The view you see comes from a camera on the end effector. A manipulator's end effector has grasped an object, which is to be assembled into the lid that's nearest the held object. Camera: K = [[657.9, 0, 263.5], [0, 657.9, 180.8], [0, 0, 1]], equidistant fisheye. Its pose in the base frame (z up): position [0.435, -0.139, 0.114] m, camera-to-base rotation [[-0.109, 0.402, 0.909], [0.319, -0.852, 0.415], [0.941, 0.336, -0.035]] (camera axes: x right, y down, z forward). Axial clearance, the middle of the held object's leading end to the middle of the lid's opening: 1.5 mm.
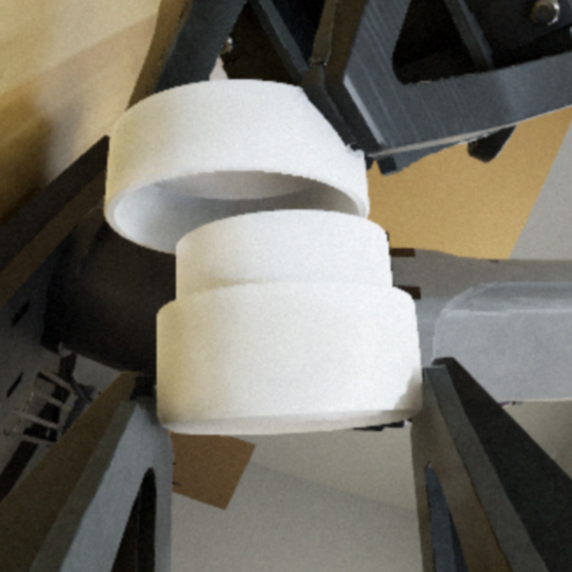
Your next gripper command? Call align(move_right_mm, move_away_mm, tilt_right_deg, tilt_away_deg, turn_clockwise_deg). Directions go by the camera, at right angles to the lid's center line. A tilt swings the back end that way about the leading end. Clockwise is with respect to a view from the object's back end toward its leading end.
align(-5.8, -7.4, -1, 1, 0)
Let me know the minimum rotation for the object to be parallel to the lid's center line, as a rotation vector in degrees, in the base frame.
[1, 0, 1]
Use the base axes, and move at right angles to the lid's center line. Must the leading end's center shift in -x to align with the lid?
yes
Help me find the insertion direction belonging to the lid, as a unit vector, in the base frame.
[0.00, 0.94, -0.35]
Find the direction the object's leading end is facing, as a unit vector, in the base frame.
[0.01, 0.93, -0.36]
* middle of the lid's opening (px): (236, 221)
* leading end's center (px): (281, 249)
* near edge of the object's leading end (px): (284, 210)
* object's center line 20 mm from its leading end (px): (290, 395)
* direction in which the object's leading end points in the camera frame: [-0.05, -0.91, 0.41]
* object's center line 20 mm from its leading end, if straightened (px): (286, 396)
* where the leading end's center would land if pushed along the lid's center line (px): (281, 239)
